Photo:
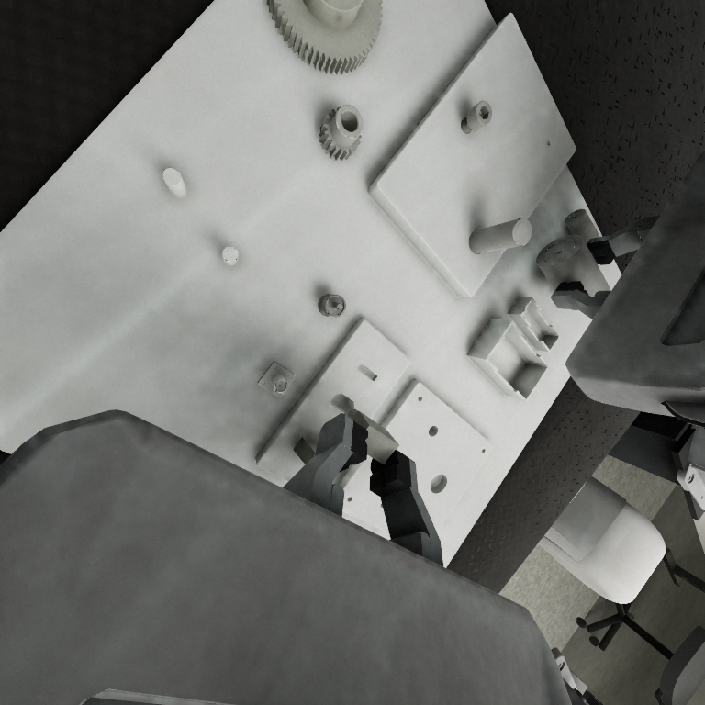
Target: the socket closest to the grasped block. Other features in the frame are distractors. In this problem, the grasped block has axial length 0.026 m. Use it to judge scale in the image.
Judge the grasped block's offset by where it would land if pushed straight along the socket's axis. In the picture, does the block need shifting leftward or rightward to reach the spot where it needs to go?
It needs shifting rightward.
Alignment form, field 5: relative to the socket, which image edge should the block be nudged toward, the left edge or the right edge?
Right edge
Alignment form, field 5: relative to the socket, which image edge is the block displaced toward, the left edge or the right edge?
Left edge
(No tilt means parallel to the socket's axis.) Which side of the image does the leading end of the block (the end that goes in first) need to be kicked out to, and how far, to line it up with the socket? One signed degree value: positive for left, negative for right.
4°
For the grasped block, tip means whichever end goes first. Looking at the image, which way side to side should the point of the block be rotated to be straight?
Left
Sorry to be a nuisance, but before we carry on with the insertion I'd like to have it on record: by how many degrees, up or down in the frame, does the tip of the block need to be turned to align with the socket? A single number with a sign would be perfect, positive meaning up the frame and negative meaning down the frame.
-4°
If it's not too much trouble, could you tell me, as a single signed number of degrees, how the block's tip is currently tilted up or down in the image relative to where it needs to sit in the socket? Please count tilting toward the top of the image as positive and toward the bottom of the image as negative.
+4°
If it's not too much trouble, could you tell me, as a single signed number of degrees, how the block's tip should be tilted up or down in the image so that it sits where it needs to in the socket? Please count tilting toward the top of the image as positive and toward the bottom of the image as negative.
-4°
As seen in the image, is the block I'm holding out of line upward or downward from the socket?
upward
